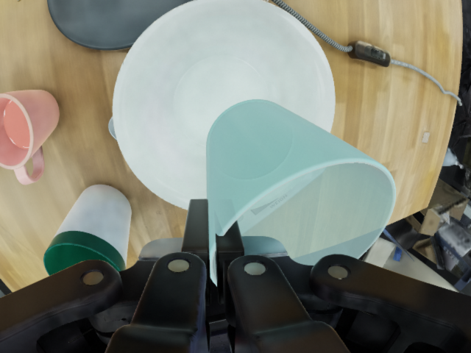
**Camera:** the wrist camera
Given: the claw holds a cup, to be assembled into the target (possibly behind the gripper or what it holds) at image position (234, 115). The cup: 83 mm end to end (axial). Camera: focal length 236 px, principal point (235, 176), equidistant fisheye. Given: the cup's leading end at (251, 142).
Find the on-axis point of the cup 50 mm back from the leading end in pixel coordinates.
(282, 193)
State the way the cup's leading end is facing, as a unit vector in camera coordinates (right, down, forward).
[-0.23, -0.57, 0.79]
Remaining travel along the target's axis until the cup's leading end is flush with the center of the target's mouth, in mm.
16.6 mm
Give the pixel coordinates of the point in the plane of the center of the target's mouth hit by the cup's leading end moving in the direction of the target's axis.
(244, 134)
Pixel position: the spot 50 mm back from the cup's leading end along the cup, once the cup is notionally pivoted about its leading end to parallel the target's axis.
(284, 181)
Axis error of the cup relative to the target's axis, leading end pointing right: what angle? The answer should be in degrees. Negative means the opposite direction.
0
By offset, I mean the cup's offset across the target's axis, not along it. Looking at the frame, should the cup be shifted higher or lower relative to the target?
Higher
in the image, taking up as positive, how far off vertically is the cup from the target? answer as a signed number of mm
-13.8 mm
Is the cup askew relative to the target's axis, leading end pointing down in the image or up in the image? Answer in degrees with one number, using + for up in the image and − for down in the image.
8
